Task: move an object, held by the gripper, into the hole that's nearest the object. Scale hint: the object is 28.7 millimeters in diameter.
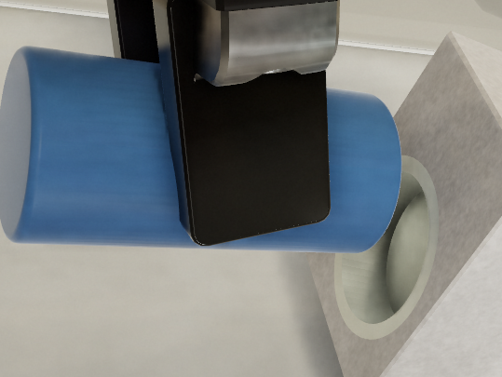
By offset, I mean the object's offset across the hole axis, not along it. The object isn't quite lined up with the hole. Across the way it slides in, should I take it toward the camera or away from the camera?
away
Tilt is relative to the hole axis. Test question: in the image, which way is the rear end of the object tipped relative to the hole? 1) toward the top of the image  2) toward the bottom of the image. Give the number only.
2
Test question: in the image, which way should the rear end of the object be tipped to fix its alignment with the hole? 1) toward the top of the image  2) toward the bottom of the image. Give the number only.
1
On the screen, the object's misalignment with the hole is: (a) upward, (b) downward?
(a) upward
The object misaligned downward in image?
No
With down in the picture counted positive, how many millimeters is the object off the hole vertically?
-12.0 mm
